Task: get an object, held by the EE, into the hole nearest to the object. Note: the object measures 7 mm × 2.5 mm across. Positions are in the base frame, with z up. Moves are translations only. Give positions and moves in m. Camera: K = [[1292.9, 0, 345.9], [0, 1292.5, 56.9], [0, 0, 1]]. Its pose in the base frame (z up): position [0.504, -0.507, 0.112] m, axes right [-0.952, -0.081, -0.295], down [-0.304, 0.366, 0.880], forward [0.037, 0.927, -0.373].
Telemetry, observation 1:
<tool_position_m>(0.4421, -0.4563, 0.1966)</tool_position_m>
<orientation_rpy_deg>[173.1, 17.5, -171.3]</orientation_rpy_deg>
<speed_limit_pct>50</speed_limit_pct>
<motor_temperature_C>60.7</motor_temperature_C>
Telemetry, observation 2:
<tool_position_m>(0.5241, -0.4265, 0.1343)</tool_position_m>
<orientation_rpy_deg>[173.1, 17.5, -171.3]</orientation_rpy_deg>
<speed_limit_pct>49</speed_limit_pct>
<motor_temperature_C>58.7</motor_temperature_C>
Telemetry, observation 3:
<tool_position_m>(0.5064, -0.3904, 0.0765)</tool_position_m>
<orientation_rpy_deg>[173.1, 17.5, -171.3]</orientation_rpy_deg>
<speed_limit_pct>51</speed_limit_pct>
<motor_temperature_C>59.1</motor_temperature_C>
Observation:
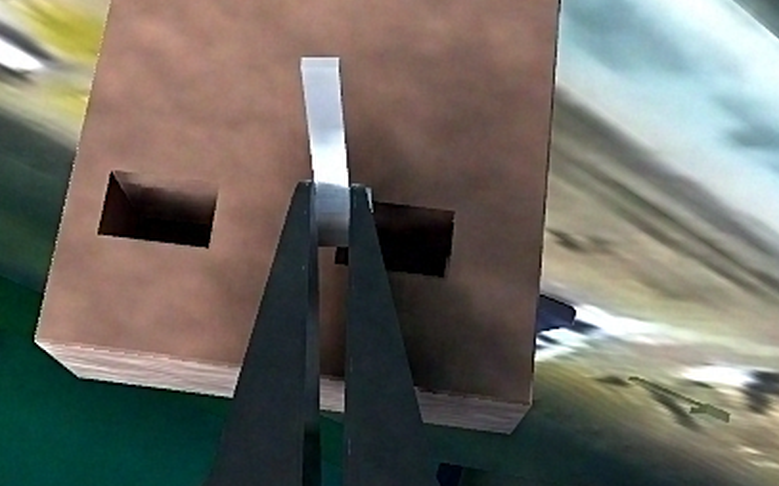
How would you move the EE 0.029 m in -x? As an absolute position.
(0.4774, -0.3904, 0.0765)
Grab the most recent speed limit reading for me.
51%
